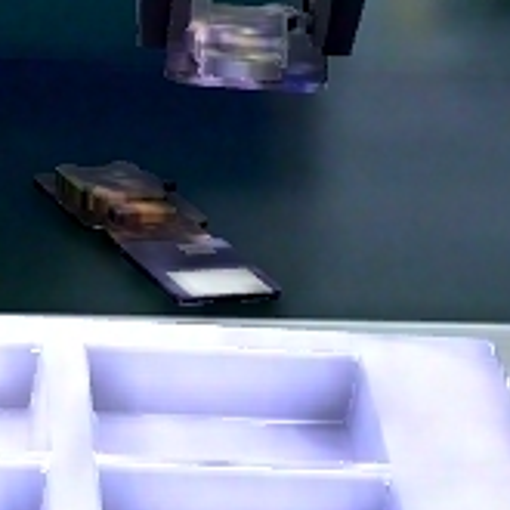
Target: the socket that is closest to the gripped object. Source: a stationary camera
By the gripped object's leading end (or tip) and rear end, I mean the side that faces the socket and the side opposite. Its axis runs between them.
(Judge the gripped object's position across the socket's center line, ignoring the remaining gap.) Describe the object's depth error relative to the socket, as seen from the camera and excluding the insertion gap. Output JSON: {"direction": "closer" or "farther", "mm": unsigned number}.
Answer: {"direction": "farther", "mm": 12.5}

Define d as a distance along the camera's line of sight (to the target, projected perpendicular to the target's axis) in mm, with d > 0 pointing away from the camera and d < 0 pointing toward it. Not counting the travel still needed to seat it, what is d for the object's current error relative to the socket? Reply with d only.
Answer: 12.5

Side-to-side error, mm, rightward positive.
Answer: -1.0 mm
